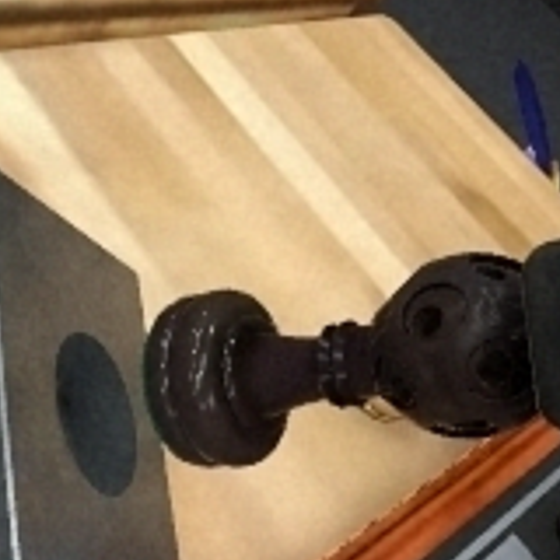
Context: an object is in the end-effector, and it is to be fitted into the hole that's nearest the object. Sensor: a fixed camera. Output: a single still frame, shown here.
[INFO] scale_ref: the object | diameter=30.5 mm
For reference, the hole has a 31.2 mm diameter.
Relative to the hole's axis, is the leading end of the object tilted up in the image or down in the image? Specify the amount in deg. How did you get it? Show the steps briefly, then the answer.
Leading end at x=194, y=382
50 mm back along its center line: x=501, y=344
If it were straight, that would be at x=507, y=302
The difference has a component of 37.4 px down in the image
At about 7.12 px/mm, that's 37.4 / 7.12 = 5.3 mm
Its back end leans asin(5.3 / 50) = 6° that way, so its leading end points up in the image
=> Up, 6°

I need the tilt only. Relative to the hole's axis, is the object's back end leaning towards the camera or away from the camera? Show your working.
If it were straight, the object would be seen about 72° from end-on
It's seen about 55° from end-on
Its back end leans 72 - 55 = 17° towards the camera, so its leading end points away from the camera
=> Towards

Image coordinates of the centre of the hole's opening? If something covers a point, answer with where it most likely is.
x=99, y=412

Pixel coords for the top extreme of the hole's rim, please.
x=78, y=330

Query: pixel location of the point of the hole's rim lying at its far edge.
x=131, y=404

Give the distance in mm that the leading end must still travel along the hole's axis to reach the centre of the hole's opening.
18.6 mm

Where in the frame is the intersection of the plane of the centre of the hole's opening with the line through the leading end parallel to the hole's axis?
x=101, y=405
